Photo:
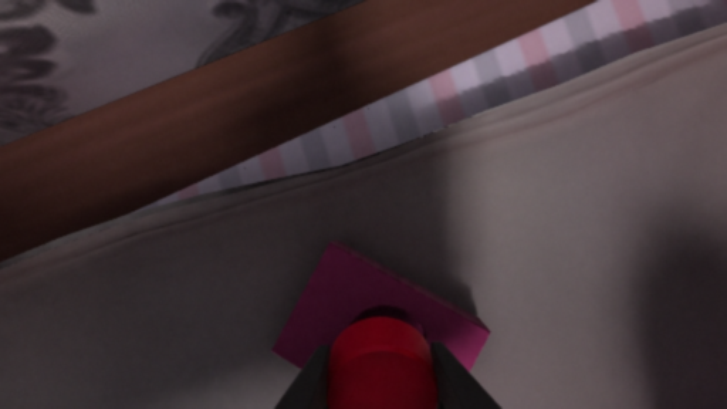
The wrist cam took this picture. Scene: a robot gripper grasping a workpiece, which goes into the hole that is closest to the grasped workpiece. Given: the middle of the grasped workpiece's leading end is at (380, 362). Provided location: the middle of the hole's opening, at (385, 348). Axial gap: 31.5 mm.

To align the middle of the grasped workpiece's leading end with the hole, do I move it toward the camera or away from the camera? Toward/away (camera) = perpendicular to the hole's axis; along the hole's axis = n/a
Away
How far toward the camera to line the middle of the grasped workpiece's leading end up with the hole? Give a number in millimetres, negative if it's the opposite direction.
-6.1
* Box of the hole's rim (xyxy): [343, 305, 428, 391]
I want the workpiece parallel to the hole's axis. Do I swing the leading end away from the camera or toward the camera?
Away
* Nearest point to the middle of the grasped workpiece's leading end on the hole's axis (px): (381, 384)
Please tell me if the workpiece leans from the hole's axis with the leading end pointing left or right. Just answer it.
Left
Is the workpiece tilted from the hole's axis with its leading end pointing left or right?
Left
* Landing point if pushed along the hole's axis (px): (384, 331)
